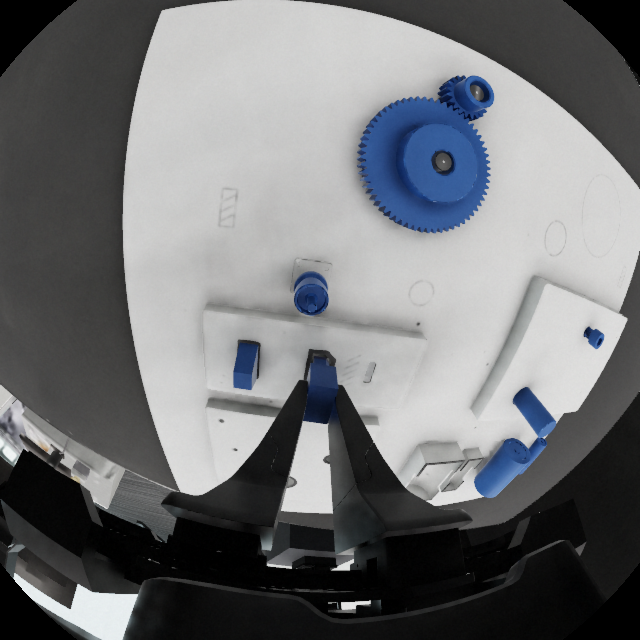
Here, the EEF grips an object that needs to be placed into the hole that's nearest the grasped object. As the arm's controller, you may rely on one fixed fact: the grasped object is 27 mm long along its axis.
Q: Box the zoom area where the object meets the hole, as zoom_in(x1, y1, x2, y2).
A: zoom_in(280, 330, 380, 430)
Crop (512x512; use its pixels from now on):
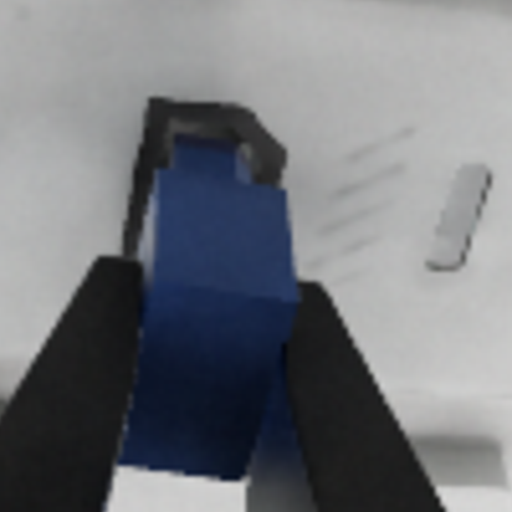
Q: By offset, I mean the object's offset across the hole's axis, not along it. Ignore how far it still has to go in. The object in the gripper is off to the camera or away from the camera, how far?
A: To the camera, 2 mm.
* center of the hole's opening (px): x=202, y=199
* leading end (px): x=197, y=209
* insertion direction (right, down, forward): [-0.04, -0.45, 0.89]
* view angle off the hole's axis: 37°
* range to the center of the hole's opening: 14.5 cm
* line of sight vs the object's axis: 34°
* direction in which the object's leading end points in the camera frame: [-0.01, -0.40, 0.92]
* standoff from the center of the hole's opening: 4 mm
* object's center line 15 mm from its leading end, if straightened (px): x=203, y=308
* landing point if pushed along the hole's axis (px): x=196, y=187
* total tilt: 3°
